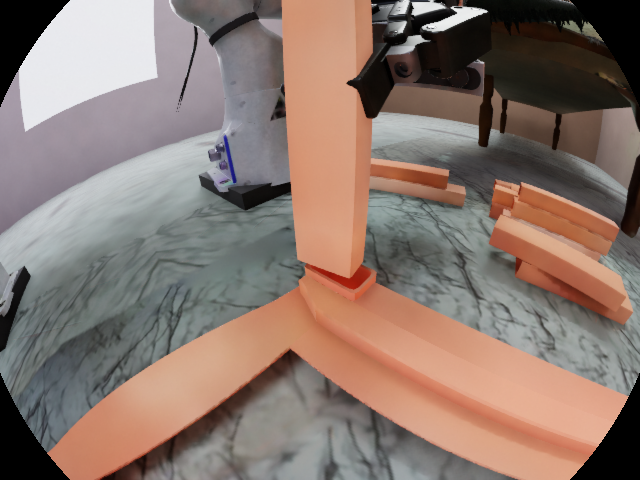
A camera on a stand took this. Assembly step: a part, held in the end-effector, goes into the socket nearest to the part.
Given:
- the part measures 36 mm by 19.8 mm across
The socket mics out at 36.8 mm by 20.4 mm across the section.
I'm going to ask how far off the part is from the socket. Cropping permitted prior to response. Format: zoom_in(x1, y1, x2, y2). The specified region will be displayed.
zoom_in(200, 0, 560, 360)
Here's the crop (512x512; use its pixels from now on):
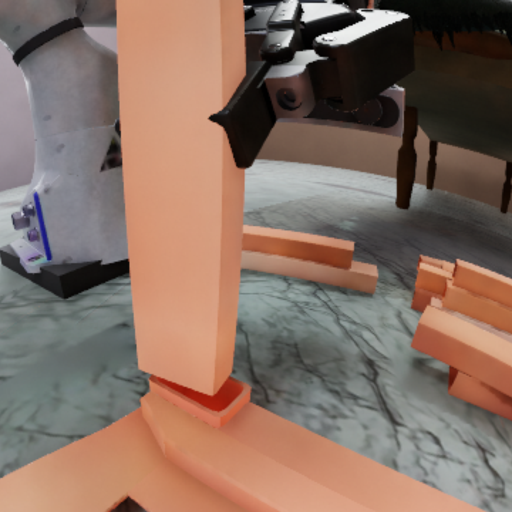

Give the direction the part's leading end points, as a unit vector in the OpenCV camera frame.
[0.02, 0.84, 0.54]

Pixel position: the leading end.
[185, 369]

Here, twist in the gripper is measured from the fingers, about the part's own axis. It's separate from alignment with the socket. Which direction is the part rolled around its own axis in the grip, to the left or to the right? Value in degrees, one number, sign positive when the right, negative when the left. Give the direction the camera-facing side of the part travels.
8

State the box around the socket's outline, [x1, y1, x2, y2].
[152, 356, 247, 415]

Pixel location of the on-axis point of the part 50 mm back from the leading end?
[184, 254]

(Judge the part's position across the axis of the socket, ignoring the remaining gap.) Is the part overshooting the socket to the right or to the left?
left

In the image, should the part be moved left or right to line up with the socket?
Right

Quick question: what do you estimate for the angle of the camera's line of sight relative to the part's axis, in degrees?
52°

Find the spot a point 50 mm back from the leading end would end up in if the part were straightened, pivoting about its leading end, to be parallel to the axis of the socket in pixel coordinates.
[179, 255]

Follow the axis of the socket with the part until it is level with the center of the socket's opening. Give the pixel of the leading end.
[185, 381]

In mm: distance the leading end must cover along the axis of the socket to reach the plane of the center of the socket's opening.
6.9 mm

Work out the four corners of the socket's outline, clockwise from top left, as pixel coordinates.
[152, 378], [182, 356], [247, 387], [219, 415]

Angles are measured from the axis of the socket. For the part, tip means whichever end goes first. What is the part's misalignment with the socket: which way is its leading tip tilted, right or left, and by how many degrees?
Left, 2 degrees

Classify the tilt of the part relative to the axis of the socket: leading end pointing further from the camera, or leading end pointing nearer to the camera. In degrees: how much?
0°

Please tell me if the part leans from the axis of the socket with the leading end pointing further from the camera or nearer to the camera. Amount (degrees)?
0°

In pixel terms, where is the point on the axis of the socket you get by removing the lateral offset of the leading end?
[198, 370]

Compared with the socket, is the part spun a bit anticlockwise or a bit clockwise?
anticlockwise

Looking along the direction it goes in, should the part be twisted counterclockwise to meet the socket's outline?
No.

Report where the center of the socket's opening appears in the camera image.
[199, 383]
